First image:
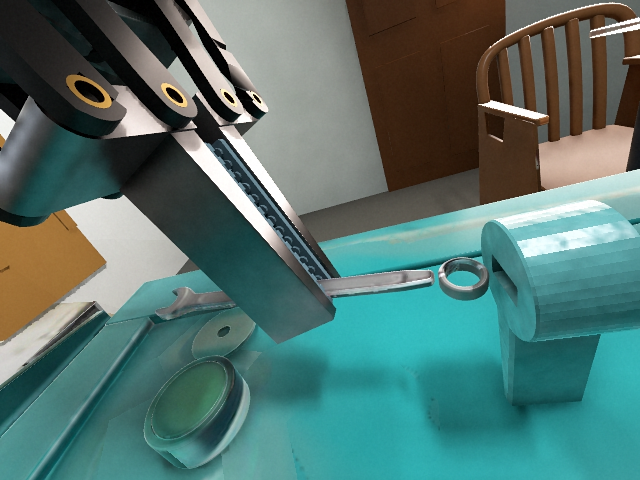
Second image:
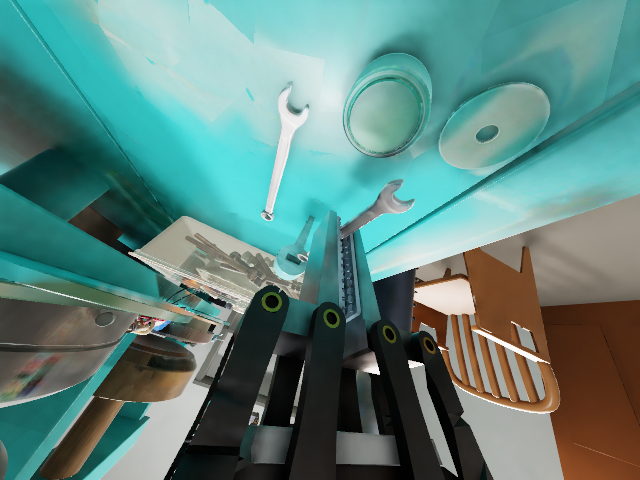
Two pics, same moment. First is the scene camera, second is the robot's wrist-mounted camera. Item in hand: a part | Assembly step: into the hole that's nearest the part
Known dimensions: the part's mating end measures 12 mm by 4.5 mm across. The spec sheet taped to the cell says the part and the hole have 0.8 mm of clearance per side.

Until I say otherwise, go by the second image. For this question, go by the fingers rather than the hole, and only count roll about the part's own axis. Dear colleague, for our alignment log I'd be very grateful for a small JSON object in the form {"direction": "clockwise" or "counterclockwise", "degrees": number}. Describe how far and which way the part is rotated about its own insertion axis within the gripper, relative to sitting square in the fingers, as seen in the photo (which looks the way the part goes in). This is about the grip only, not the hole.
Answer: {"direction": "clockwise", "degrees": 18}
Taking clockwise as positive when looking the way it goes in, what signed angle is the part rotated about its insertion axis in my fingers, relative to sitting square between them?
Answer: 18°
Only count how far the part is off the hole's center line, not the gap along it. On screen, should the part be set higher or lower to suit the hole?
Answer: lower
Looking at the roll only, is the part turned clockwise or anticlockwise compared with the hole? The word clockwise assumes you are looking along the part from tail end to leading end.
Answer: clockwise
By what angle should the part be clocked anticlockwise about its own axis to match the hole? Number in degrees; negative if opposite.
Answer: 11
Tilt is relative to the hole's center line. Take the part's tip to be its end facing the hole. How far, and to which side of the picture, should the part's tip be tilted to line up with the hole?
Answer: 4° to the right
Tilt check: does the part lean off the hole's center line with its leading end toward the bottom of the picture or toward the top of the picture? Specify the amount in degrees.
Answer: up, 3 degrees
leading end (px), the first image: [488, 275]
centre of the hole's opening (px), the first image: [503, 279]
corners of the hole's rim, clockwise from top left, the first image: [491, 253], [517, 288], [517, 308], [492, 271]
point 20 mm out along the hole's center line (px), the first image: [417, 293]
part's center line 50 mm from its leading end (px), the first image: [312, 293]
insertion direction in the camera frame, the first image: [0.94, -0.22, -0.25]
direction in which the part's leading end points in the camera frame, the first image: [0.94, -0.15, -0.31]
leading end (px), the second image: [301, 258]
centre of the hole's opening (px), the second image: [293, 259]
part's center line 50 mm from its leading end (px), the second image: [326, 240]
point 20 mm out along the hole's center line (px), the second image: [299, 251]
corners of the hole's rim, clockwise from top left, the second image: [287, 253], [301, 259], [299, 265], [284, 258]
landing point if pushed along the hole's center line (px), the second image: [301, 258]
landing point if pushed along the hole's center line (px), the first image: [493, 274]
